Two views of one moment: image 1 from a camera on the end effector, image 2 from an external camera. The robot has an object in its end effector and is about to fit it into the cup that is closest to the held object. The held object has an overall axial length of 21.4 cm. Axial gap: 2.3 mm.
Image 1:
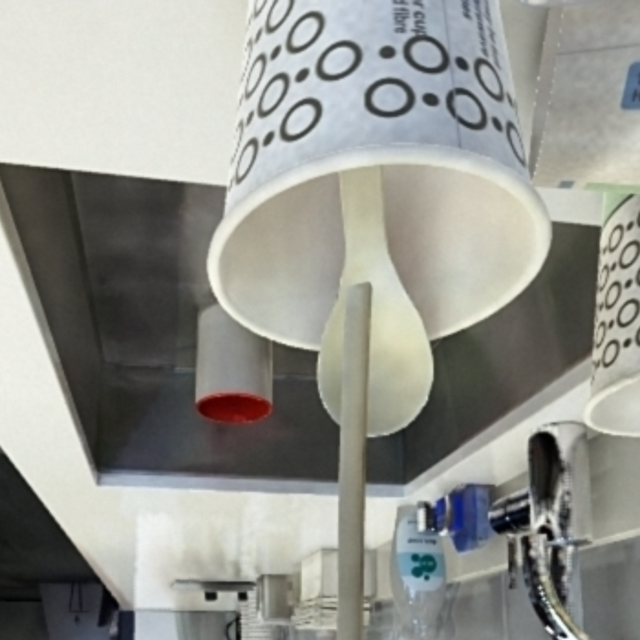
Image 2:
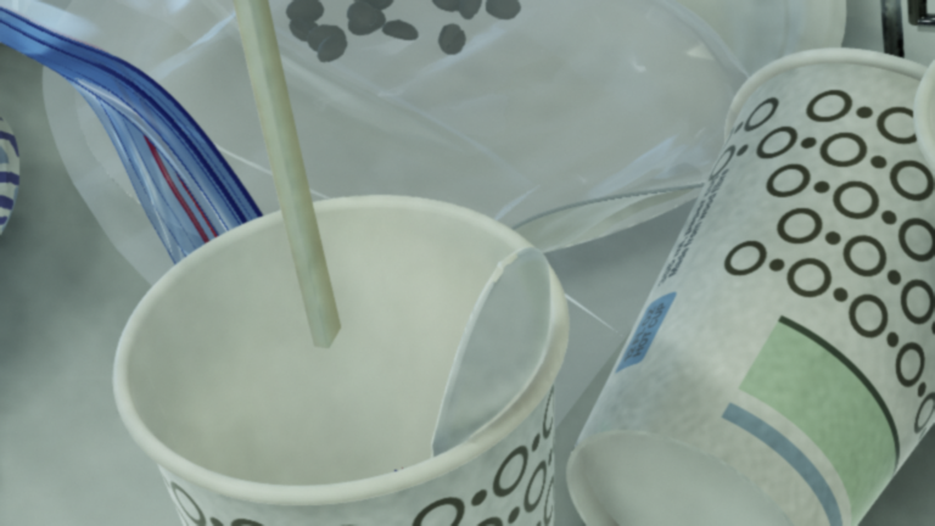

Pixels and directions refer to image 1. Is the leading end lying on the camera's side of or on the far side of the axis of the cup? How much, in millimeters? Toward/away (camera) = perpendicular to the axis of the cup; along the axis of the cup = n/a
0 mm
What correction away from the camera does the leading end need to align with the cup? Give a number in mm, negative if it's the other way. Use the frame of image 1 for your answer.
0
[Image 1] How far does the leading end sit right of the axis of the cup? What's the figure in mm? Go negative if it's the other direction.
-3
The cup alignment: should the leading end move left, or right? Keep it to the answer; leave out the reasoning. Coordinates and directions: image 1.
right
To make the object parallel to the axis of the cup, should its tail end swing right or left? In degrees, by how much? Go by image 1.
1.1° right
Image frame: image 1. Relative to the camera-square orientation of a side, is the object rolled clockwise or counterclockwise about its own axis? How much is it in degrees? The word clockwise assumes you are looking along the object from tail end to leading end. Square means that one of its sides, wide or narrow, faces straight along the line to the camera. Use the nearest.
Hard to tell from this view: somewhere between 2.0° counterclockwise and 32.0° counterclockwise. A closer look or another angle would help.
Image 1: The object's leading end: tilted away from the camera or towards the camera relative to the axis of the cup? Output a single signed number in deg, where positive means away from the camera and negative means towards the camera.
-0.5
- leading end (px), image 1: (359, 287)
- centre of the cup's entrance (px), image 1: (371, 277)
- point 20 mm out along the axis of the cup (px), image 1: (372, 347)
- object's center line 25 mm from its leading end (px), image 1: (358, 375)
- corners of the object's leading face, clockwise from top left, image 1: (345, 286), (369, 281), (372, 287), (349, 292)
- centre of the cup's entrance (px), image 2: (338, 334)
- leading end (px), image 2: (327, 336)
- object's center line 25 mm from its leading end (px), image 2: (306, 236)
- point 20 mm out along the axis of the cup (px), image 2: (322, 254)
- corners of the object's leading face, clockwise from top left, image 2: (325, 323), (341, 326), (329, 349), (312, 346)
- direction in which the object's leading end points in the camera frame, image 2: [0.12, 0.76, 0.63]
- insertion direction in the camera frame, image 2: [0.12, 0.78, 0.62]
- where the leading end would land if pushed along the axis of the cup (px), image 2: (329, 345)
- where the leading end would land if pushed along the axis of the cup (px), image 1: (359, 279)
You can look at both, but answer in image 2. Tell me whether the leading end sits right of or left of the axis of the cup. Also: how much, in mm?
2 mm left
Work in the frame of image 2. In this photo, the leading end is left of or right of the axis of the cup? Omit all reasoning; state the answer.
left
